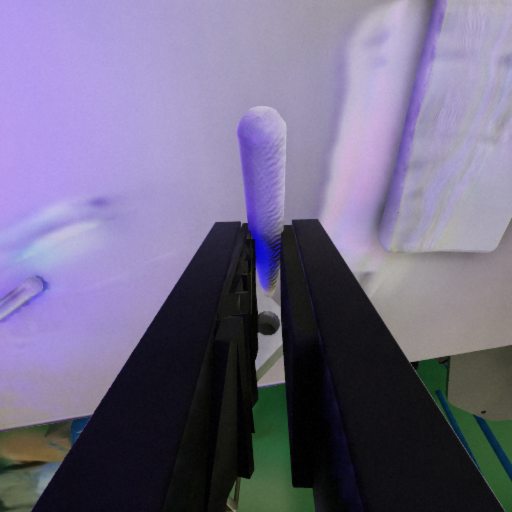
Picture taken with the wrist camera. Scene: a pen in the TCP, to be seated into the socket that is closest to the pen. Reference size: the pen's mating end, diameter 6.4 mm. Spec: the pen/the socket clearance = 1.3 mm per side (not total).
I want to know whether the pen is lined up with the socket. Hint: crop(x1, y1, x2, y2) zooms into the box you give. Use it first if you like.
crop(180, 220, 320, 360)
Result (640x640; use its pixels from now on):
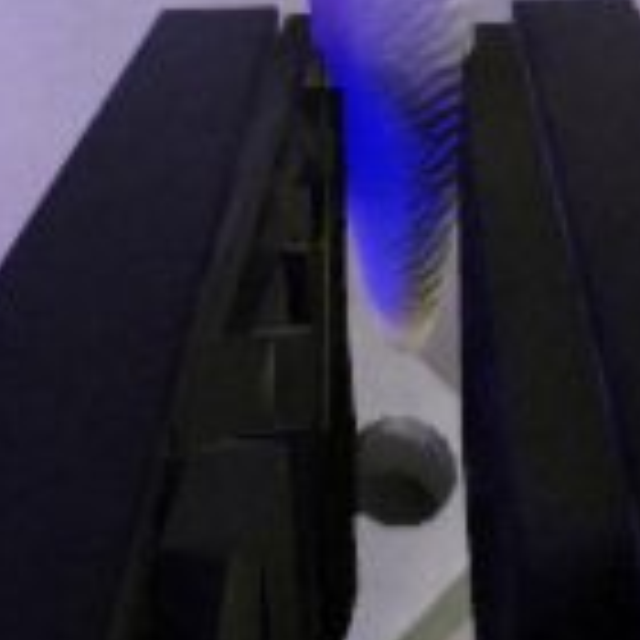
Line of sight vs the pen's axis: 26°
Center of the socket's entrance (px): (399, 470)

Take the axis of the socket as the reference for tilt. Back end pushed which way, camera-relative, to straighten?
Toward the camera.

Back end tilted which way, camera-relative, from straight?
Away from the camera.
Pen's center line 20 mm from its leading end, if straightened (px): (426, 211)
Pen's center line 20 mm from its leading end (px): (400, 186)

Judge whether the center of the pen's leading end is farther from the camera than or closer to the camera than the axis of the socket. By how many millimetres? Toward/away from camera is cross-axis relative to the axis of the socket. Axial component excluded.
4.7 mm farther

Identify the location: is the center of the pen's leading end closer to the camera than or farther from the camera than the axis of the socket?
Farther
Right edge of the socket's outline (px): (456, 481)
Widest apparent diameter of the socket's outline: 116 px
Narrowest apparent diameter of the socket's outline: 110 px
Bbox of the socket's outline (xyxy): [342, 415, 456, 527]
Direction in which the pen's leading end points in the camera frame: [0.05, 0.54, 0.84]
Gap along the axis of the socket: 16.6 mm
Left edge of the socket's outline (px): (342, 460)
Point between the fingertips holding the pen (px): (400, 247)
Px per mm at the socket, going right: 12.7
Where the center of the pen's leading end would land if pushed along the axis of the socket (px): (394, 411)

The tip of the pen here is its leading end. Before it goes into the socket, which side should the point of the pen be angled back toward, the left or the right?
It should be angled back toward the left.

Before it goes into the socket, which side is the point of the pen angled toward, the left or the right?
It's angled toward the right.
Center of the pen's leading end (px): (406, 336)
